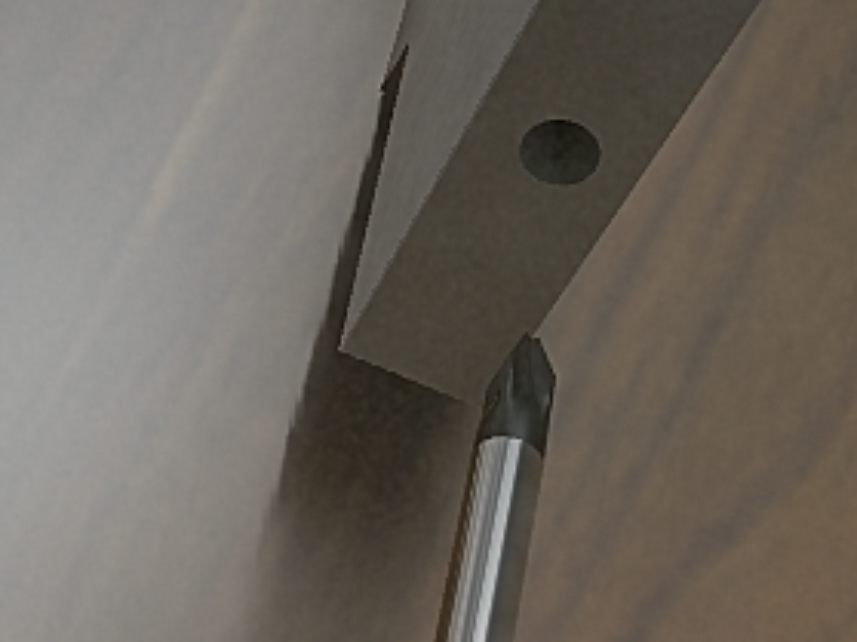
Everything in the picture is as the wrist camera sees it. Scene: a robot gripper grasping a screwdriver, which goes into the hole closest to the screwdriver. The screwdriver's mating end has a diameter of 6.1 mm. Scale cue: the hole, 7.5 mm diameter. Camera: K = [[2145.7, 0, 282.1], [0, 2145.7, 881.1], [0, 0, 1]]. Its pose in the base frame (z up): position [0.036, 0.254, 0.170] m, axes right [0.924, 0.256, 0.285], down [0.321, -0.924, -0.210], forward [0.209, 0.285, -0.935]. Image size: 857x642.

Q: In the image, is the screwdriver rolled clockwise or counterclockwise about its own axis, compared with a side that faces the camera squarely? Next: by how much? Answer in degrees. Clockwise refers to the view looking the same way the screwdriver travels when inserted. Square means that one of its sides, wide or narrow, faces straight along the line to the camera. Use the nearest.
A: 18° clockwise

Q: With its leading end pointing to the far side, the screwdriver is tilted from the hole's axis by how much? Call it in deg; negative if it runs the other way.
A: 0

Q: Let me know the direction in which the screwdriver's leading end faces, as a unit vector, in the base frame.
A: [0.02, 0.97, -0.25]

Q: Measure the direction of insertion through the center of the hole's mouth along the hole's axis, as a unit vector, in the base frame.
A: [0.00, 0.97, -0.24]

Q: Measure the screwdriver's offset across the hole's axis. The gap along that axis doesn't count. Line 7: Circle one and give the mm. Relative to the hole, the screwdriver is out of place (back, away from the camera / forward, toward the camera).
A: Forward, toward the camera, 2.4 mm

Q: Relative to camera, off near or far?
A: Near

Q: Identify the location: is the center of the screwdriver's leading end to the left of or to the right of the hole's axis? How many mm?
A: 0.1 mm right

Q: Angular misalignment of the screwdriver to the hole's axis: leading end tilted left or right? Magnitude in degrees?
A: 1° right

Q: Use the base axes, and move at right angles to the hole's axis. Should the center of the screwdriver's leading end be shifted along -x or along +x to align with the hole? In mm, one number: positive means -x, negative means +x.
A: -0.7
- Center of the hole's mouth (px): (560,153)
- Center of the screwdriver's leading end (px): (529,340)
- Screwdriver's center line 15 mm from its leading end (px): (504,472)
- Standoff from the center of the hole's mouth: 26.3 mm
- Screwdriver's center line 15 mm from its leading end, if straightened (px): (507,473)
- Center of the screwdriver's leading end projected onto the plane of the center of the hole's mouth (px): (564,131)
